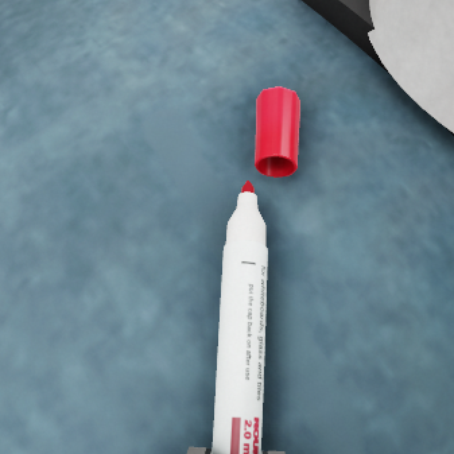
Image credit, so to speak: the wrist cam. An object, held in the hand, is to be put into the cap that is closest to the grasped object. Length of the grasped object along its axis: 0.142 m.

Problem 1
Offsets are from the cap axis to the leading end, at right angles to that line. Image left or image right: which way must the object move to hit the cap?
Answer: Image right
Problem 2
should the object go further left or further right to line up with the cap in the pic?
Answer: further right
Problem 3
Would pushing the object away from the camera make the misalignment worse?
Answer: No
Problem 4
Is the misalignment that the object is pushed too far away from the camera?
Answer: No
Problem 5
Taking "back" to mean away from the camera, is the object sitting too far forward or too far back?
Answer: too far forward
